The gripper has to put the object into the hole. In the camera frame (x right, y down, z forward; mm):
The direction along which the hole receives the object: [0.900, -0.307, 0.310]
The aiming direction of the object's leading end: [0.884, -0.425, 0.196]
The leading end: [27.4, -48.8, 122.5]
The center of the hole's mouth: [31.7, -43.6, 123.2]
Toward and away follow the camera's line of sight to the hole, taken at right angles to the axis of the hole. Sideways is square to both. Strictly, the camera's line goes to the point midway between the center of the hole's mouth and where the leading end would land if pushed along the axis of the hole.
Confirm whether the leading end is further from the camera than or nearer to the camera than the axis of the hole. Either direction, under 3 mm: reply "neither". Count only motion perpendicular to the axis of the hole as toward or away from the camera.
neither
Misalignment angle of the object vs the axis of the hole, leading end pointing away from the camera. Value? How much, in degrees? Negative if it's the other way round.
-4
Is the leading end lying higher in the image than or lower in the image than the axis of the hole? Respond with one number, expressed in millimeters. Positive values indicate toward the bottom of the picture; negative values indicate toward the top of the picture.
-5.9
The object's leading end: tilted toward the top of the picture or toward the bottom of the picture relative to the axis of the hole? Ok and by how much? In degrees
8 deg up
